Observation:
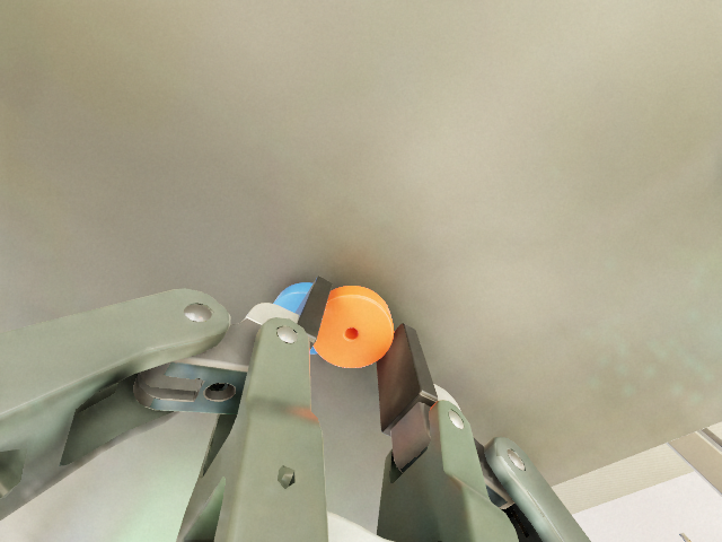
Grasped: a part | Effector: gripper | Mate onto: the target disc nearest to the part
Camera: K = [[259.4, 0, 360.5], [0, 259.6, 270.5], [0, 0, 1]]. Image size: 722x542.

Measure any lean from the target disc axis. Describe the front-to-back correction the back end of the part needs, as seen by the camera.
Leaning away from the camera
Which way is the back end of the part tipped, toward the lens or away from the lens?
Toward the lens
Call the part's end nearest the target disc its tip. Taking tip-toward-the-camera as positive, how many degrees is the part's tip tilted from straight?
-3 degrees
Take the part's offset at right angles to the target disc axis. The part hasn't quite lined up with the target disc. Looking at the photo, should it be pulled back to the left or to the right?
It should be pulled back to the left.
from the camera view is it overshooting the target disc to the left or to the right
to the right
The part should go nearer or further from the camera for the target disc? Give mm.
Further, 9 mm.
